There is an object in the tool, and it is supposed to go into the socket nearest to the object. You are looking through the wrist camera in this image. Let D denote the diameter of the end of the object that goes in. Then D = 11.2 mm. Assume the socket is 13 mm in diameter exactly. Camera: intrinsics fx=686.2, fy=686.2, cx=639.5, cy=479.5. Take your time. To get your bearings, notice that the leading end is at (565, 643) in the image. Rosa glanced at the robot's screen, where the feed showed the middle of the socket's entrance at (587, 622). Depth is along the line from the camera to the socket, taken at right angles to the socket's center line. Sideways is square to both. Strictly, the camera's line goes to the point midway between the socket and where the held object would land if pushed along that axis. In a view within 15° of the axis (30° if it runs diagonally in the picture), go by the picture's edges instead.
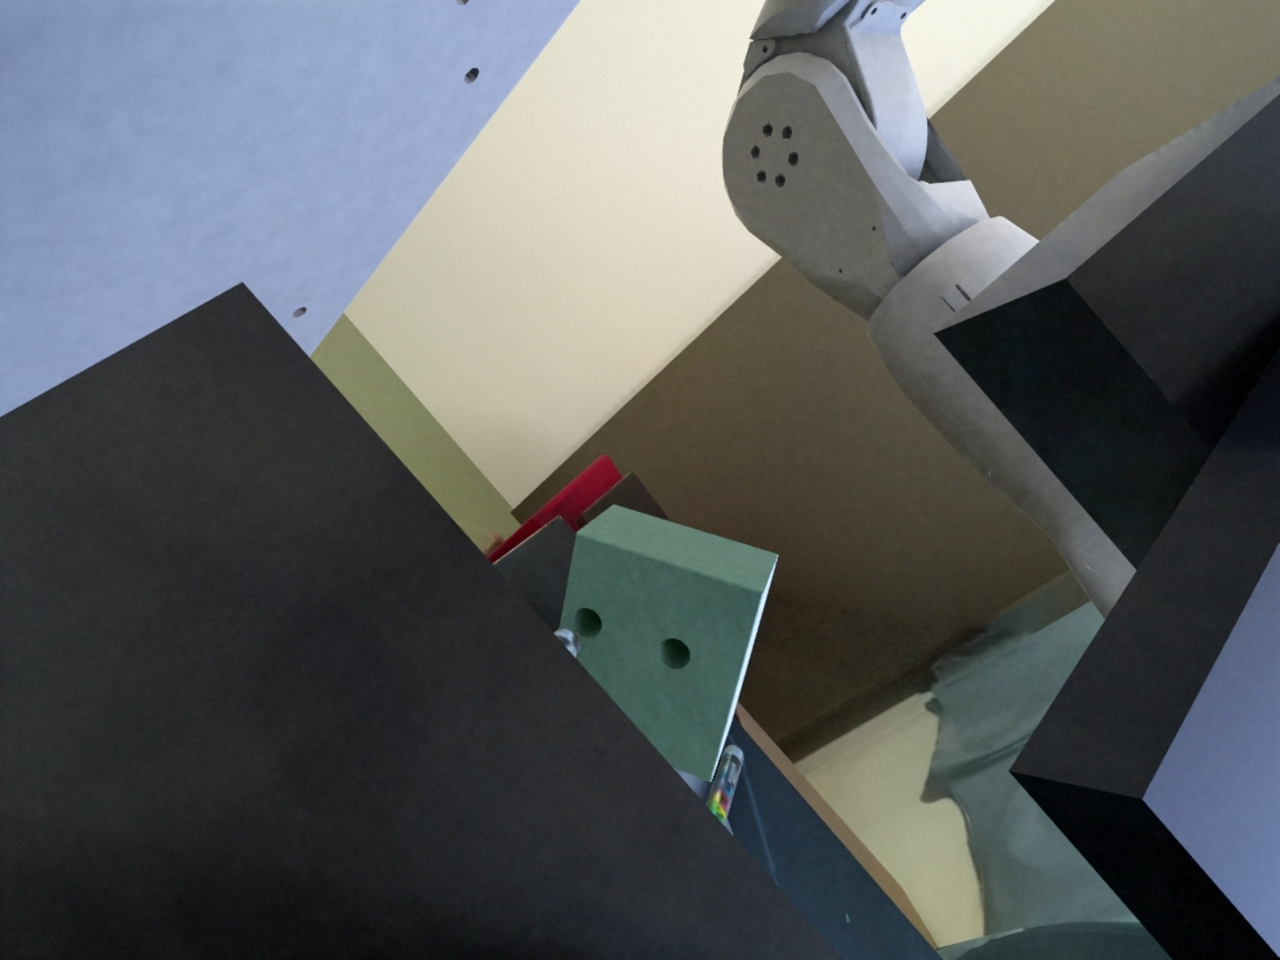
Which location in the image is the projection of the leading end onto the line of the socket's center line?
(555, 657)
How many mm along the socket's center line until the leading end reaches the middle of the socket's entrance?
29 mm
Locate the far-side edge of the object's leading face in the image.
(555, 654)
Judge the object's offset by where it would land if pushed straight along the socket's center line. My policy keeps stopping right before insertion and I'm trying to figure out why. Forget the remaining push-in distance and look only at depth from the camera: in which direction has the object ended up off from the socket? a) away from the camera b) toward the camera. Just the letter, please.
b
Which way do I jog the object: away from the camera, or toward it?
away
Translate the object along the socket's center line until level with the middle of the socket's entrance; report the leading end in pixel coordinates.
(595, 609)
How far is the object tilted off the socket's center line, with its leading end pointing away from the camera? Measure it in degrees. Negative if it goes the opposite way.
14.8
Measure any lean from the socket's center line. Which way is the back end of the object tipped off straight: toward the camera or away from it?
The back end is tipped toward the camera.
